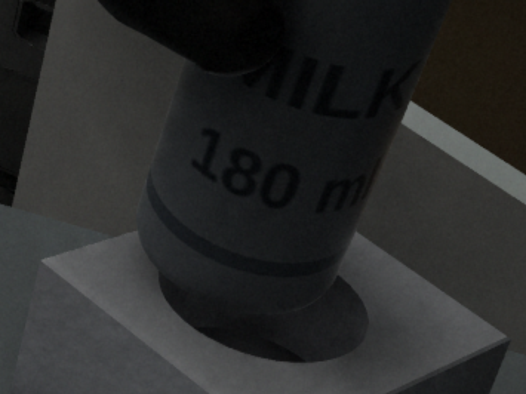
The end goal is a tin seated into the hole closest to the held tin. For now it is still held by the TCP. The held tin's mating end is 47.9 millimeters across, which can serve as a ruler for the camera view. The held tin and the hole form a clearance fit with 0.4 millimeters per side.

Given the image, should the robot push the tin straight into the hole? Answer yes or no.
No. Swing the tin's upper end 3 degrees left and 7 degrees farther from the camera, pivoting on its bottom. Move the tin 9.7 mm right and 10.7 mm closer to the camera. Then slide it straight in.
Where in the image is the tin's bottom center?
(235, 245)
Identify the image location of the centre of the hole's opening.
(264, 297)
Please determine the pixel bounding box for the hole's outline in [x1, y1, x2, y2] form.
[158, 237, 368, 362]
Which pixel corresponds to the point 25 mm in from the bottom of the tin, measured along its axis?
(267, 160)
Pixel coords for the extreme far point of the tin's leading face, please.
(254, 190)
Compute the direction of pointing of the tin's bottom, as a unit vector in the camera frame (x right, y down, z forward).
[-0.31, 0.74, 0.60]
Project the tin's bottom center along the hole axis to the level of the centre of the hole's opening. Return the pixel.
(231, 261)
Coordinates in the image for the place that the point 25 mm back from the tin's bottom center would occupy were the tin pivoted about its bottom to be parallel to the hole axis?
(263, 152)
